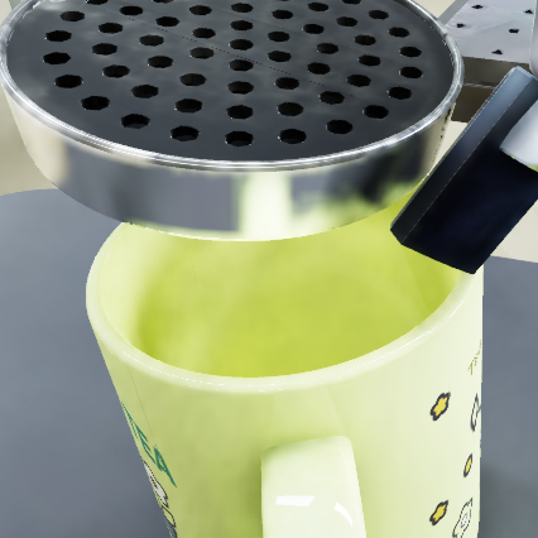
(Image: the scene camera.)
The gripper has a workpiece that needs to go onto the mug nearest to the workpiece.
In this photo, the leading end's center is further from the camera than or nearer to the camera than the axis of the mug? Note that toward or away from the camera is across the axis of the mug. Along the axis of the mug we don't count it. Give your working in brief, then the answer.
Leading end at (241, 115), mug at (286, 245)
Gap along the axis ≈ 25.7 mm
Pushed straight on, it lands at (259, 215)
Its miss has a component of 33.5 px further from the camera
Scale that way ≈ 2.5 px/mm
Offset = 33.5 / 2.5 = 13.4 mm
Answer: Further
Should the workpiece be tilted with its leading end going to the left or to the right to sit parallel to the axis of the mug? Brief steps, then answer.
Leading end at (241, 115)
10 mm back along its center line: (242, 73)
If it were straight, that would be at (233, 71)
The difference has a component of 7.9 px to the right
At about 4.94 px/mm, that's 7.9 / 4.94 = 1.6 mm
Its back end leans asin(1.6 / 10) = 9° that way, so its leading end points to the left
Answer: Right
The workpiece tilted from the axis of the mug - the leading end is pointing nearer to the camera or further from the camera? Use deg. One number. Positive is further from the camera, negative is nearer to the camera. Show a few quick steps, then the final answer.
If it were straight, the workpiece would be seen about 64° from end-on
It's seen about 59° from end-on
Its back end leans 64 - 59 = 5° nearer to the camera, so its leading end points further from the camera
Answer: 5
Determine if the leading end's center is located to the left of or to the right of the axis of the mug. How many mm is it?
Left, 4.7 mm
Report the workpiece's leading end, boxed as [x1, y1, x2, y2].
[23, 26, 440, 244]
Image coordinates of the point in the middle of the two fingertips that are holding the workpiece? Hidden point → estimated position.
(303, 175)
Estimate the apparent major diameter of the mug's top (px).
403 px
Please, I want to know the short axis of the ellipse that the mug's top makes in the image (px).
233 px
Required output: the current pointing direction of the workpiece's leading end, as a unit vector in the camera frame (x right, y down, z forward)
[-0.12, 0.77, 0.62]
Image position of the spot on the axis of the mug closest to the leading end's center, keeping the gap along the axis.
(269, 141)
